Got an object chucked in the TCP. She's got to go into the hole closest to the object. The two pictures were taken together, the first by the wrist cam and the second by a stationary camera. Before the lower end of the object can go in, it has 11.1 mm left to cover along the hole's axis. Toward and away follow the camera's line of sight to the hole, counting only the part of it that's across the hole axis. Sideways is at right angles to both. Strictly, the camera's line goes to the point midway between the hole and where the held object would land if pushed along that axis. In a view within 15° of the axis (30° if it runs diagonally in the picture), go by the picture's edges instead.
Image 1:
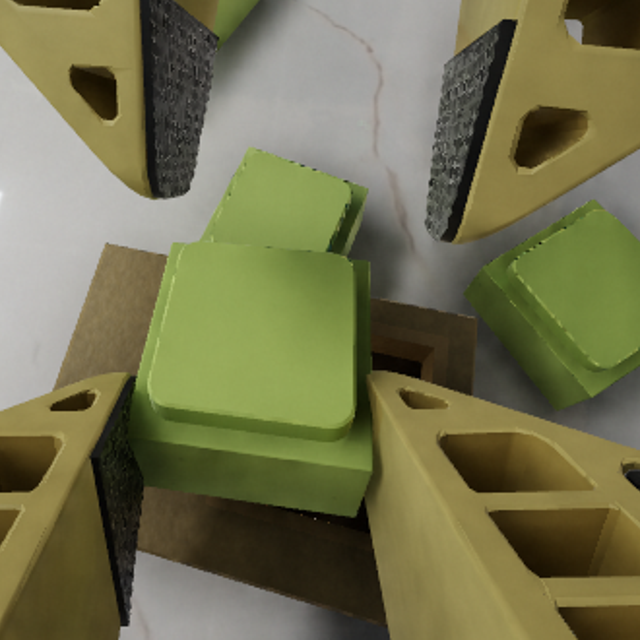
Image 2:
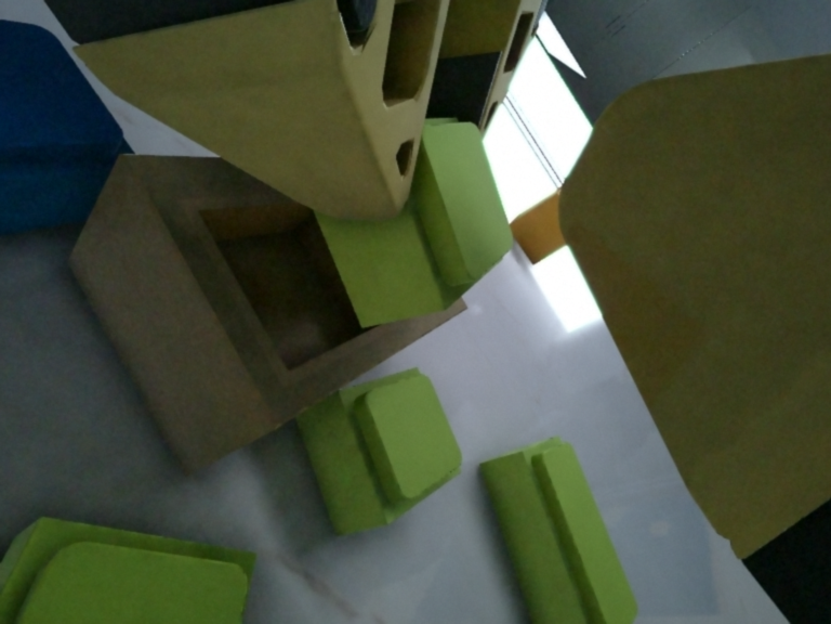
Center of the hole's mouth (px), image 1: (331, 417)
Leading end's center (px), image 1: (257, 397)
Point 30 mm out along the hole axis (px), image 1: (342, 387)
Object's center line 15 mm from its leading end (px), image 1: (257, 353)
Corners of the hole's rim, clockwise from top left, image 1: (261, 310), (434, 347), (416, 547), (221, 492)
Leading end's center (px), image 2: (375, 231)
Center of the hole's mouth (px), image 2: (308, 272)
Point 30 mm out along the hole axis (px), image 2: (409, 185)
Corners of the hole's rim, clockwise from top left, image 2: (196, 210), (323, 200), (391, 319), (288, 371)
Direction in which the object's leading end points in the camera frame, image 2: [-0.81, 0.17, 0.56]
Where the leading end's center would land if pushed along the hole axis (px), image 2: (344, 257)
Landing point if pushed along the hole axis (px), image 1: (261, 407)

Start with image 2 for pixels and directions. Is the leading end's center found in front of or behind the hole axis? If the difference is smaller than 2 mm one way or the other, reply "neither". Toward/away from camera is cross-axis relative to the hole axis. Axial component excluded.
Behind

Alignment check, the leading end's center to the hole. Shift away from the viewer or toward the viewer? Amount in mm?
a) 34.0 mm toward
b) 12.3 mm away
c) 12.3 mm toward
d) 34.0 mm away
c

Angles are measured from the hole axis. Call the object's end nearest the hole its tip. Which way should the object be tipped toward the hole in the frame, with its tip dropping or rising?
dropping

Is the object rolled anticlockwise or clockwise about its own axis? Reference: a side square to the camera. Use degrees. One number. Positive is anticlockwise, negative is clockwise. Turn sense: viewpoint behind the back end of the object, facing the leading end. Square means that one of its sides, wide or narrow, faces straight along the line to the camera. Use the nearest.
1.3

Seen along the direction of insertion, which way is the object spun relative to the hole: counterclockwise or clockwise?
It's spun counterclockwise.

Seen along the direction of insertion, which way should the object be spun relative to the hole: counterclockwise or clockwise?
It should be spun clockwise.

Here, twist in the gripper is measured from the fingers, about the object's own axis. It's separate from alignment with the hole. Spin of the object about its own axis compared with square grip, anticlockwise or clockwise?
Clockwise
